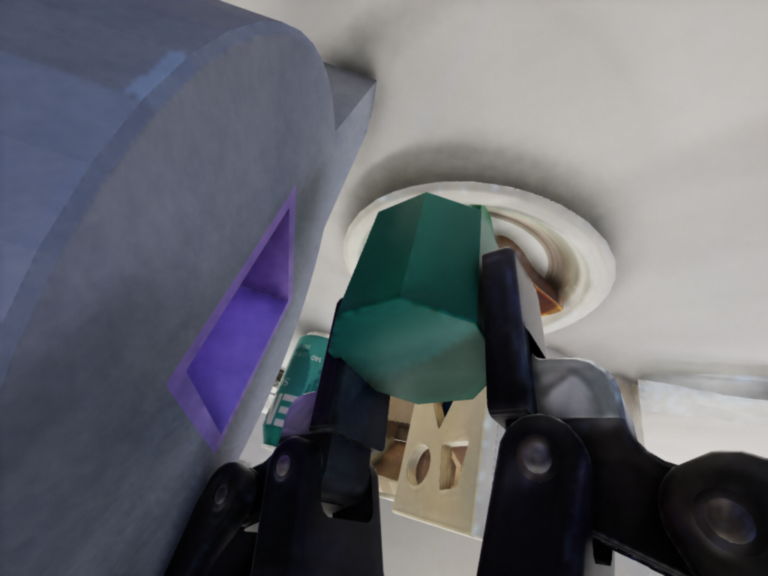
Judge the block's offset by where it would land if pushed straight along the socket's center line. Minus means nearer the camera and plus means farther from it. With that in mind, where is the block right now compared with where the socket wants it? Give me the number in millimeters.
+10 mm

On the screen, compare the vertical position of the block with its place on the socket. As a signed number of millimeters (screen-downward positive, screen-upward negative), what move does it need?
+19 mm

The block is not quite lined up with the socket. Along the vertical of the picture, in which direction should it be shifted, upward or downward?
Downward
